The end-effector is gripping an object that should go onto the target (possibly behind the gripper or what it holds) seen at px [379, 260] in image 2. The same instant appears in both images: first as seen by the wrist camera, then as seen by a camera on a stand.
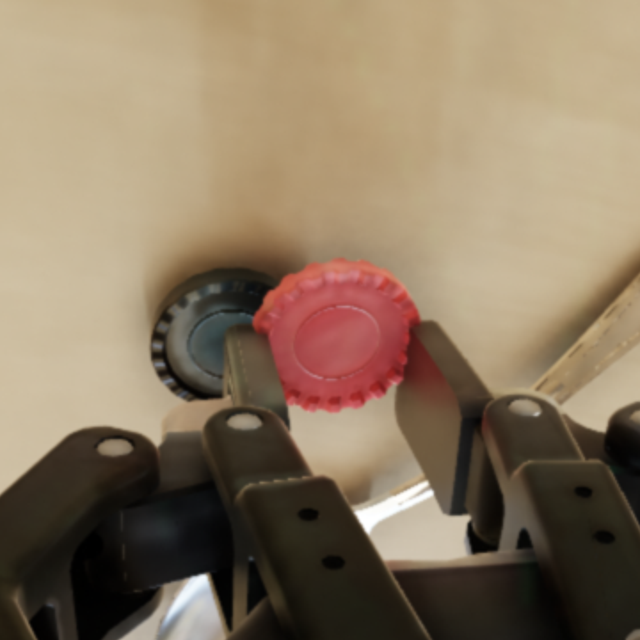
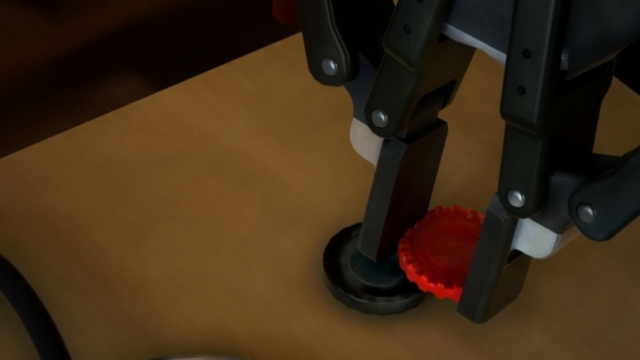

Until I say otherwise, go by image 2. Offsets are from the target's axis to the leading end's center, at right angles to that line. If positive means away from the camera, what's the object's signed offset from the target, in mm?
-2.3 mm
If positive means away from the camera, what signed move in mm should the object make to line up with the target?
+2.3 mm
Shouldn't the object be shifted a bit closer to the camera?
No
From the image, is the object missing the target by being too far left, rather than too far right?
No
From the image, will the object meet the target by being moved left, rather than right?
Yes
